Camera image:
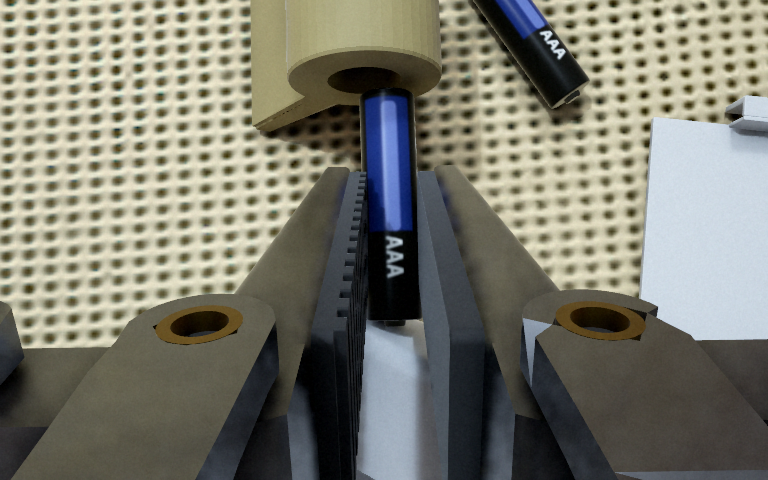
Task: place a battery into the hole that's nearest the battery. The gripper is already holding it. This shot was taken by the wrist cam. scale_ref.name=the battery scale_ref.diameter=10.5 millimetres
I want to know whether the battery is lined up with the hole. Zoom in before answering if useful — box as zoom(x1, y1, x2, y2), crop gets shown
zoom(200, 0, 510, 310)
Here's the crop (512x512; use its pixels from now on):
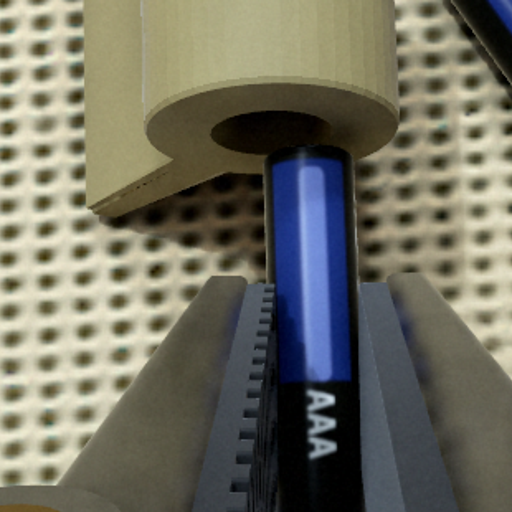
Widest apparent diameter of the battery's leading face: 91 px
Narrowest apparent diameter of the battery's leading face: 31 px
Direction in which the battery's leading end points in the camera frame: [-0.04, -0.99, 0.12]
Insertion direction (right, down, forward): [-0.03, -0.99, 0.10]
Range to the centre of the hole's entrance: 12.2 cm
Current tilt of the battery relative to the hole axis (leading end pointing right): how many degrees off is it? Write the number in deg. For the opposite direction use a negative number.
0
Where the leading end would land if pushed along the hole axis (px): (307, 138)
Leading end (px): (308, 156)
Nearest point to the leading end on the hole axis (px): (272, 151)
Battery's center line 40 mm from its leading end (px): (321, 500)
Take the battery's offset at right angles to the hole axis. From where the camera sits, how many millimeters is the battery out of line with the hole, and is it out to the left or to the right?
4.1 mm, to the right
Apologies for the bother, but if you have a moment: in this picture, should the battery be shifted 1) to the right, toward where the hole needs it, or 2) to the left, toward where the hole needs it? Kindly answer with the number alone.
2
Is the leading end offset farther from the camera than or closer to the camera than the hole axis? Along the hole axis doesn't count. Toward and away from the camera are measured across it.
Farther
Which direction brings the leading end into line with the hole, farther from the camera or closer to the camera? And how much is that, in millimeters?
Closer, 1.9 mm
